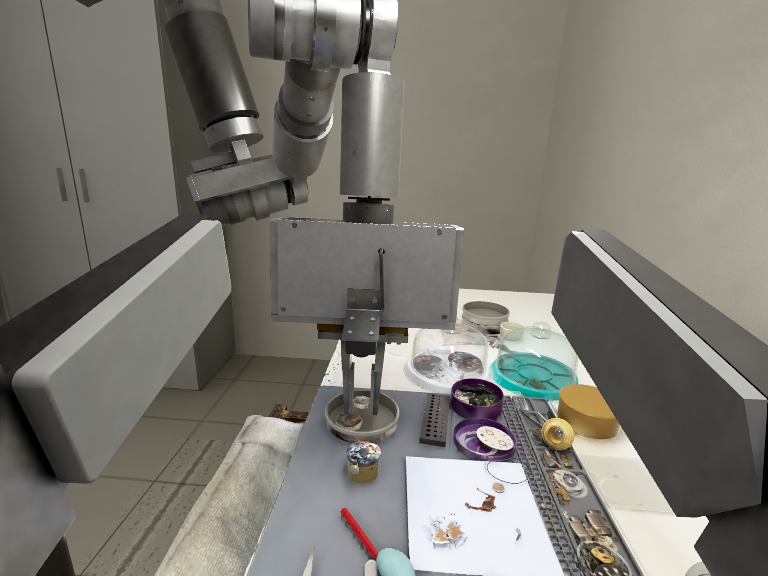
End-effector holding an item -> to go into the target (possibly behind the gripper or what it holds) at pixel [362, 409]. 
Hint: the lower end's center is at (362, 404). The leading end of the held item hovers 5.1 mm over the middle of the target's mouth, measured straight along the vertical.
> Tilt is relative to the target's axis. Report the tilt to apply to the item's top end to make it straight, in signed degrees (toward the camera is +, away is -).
+6°
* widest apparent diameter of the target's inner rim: 69 px
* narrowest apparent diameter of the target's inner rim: 40 px
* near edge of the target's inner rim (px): (361, 431)
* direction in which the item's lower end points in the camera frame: [-0.05, 0.98, 0.21]
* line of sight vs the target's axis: 56°
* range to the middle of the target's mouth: 40.9 cm
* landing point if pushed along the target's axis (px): (362, 408)
